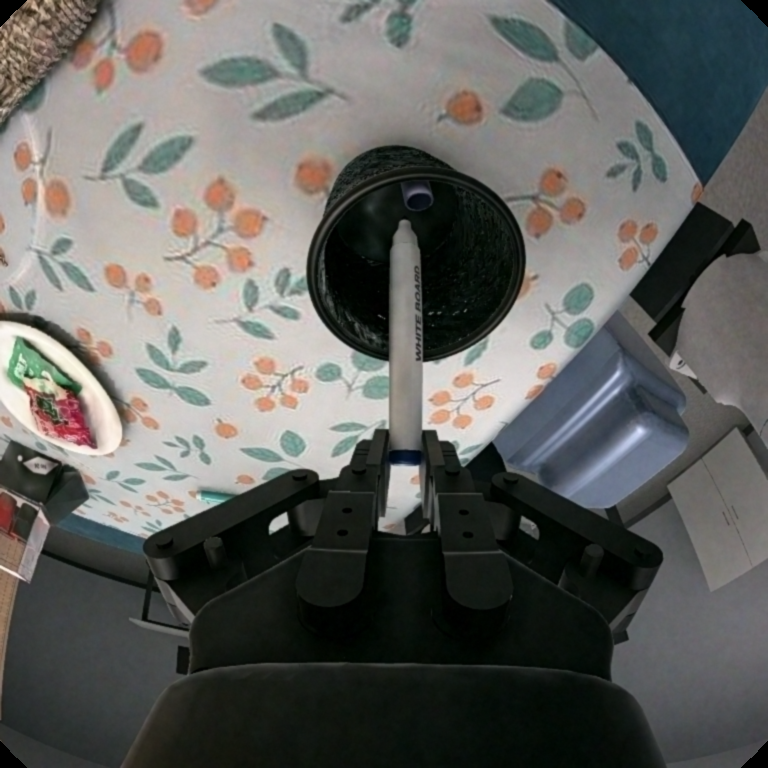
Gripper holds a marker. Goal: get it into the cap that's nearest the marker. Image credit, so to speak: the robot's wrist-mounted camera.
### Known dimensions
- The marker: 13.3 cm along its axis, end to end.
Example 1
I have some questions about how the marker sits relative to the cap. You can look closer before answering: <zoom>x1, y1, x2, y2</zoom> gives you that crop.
<zoom>350, 170, 450, 270</zoom>
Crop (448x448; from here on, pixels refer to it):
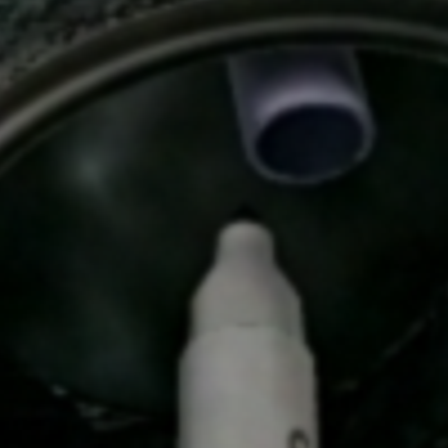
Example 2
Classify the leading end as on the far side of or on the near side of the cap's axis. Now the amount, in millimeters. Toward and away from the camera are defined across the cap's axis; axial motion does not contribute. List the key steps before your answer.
Leading end at (244, 206), cap at (310, 142)
Gap along the axis ≈ 3.1 mm
Pushed straight in, it lands at (240, 187)
Its miss has a component of 31.2 px to the far side
Scale that way ≈ 5.06 px/mm
Offset = 31.2 / 5.06 = 6.2 mm
So: 6.2 mm to the far side
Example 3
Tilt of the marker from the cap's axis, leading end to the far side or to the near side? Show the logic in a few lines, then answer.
If it were straight, the marker would be seen about 51° from end-on
It's seen about 46° from end-on
Its back end leans 51 - 46 = 5° to the near side, so its leading end points to the far side
So: Far side
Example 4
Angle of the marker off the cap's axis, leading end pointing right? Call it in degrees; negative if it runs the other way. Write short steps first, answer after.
Leading end at (244, 206)
30 mm back along its center line: (247, 392)
If it were straight, that would be at (281, 402)
The difference has a component of 31.4 px left
At about 8.71 px/mm, that's 31.4 / 8.71 = 3.6 mm
Its back end leans asin(3.6 / 30) = 7° that way, so its leading end points right
So: 7
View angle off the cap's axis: 49°
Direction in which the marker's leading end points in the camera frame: [0.02, -0.95, 0.30]
